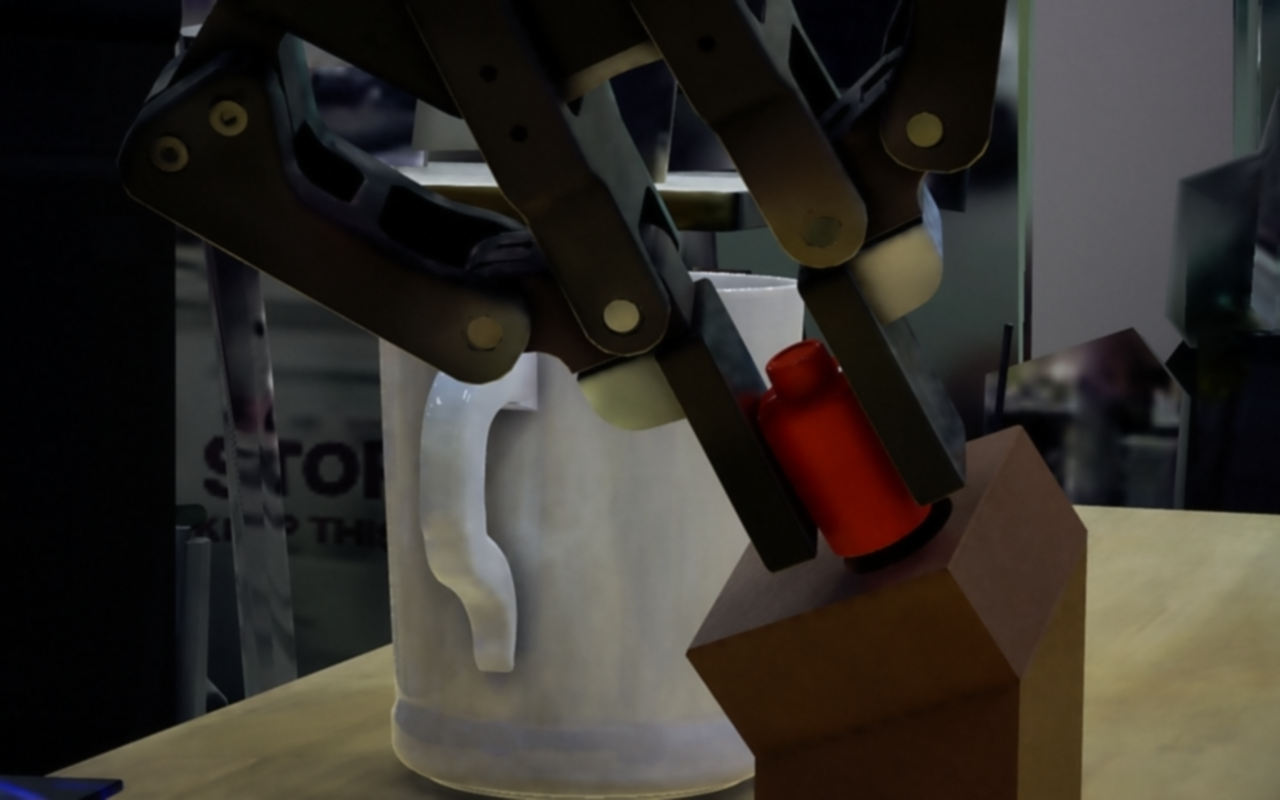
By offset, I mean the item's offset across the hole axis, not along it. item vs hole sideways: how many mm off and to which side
1 mm, left
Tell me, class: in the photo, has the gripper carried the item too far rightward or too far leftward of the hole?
It has carried it too far leftward.
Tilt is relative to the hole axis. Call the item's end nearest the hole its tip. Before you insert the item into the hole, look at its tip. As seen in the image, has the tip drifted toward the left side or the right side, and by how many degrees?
The left side, 5 degrees
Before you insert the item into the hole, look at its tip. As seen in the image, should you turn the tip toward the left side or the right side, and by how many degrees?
The right side, 5 degrees
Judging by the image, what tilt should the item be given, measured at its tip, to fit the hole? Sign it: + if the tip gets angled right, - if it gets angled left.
5°
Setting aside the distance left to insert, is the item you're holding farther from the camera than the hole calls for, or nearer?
Nearer
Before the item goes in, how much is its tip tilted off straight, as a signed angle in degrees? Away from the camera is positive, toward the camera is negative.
-2°
